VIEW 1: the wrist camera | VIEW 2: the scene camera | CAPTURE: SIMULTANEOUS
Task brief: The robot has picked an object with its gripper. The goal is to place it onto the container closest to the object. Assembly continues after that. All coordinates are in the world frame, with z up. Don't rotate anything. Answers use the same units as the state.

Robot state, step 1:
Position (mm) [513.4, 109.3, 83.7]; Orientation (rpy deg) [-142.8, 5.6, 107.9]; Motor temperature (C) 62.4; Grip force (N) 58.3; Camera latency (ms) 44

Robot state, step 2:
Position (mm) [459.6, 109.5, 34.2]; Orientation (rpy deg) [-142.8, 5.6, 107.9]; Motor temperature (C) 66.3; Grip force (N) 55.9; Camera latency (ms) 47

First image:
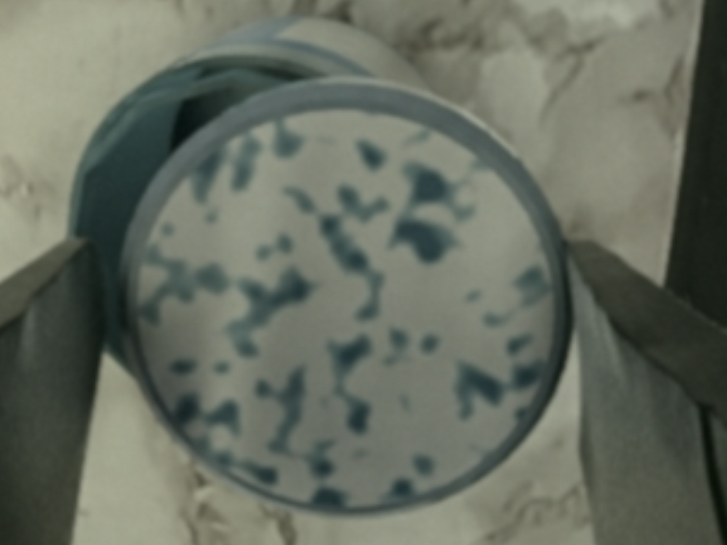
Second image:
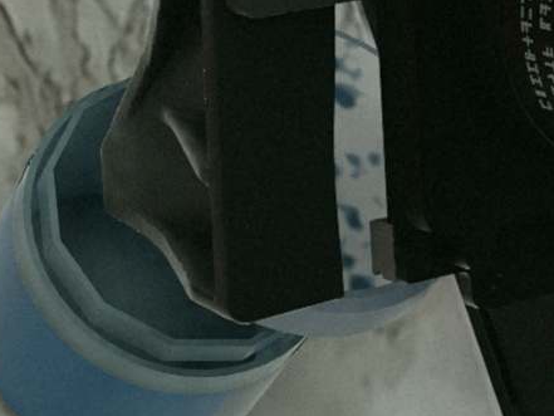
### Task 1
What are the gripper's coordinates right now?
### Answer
[459.6, 109.5, 34.2]

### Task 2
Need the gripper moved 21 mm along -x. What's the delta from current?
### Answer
[-21.0, 0.0, 0.0]

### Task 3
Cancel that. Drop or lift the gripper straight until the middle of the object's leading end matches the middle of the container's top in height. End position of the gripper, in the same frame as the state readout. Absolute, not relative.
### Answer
[459.6, 109.5, 29.3]

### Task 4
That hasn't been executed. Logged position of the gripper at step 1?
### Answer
[513.4, 109.3, 83.7]
